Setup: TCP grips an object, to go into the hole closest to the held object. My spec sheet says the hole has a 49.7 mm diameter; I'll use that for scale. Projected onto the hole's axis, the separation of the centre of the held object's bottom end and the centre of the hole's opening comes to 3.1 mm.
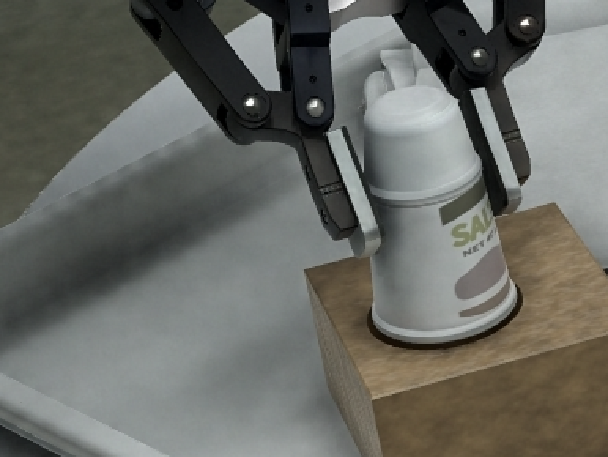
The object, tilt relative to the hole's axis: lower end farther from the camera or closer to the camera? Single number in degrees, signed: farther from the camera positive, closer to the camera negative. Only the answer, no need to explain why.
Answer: 0

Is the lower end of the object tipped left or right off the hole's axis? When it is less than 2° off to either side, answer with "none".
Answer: none

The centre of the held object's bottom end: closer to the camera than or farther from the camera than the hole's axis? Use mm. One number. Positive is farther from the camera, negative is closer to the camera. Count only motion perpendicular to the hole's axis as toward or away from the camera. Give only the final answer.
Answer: -4
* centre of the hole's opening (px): [444, 309]
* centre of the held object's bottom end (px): [444, 307]
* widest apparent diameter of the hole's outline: 158 px
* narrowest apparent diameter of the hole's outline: 76 px
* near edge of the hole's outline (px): [451, 347]
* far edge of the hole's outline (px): [437, 272]
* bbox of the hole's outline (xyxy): [366, 269, 522, 350]
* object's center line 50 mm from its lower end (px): [420, 164]
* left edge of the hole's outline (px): [366, 323]
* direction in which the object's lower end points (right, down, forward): [0.16, 0.86, 0.49]
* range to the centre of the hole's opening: 98.5 cm
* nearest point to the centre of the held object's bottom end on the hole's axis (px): [443, 300]
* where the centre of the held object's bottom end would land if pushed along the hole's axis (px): [446, 315]
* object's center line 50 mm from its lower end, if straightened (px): [419, 165]
